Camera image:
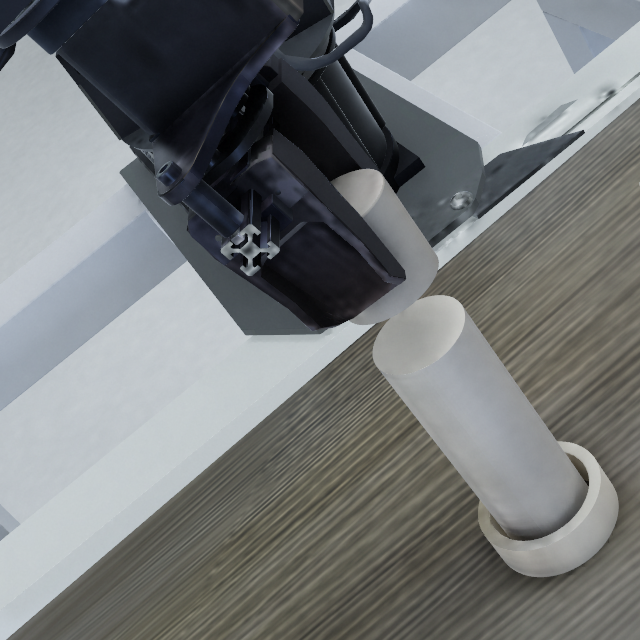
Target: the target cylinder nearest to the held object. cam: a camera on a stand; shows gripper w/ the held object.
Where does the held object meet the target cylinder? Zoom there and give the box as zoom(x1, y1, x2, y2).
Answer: zoom(280, 190, 520, 430)
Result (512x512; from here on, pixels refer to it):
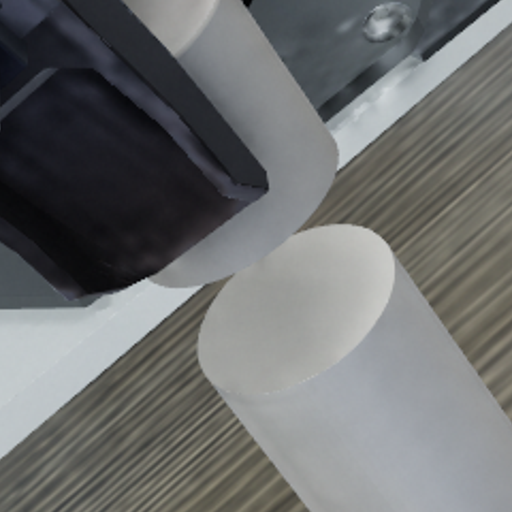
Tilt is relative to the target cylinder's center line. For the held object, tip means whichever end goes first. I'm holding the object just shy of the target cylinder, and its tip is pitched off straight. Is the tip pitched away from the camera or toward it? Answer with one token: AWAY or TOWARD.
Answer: TOWARD
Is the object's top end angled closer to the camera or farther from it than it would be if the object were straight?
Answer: It's angled farther from the camera.
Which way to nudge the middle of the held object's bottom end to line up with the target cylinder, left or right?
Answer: Left
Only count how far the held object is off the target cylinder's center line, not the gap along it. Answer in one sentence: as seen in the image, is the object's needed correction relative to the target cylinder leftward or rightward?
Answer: Its needed correction is leftward.
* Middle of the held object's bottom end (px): (237, 204)
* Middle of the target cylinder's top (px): (294, 307)
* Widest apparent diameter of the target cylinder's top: 222 px
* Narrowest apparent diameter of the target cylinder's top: 133 px
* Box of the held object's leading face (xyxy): [137, 123, 338, 288]
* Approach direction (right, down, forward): [0.51, 0.66, 0.55]
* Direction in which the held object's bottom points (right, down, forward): [0.53, 0.70, 0.49]
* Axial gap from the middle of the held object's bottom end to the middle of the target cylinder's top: 18 mm
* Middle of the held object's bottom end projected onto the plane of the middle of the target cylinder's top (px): (306, 299)
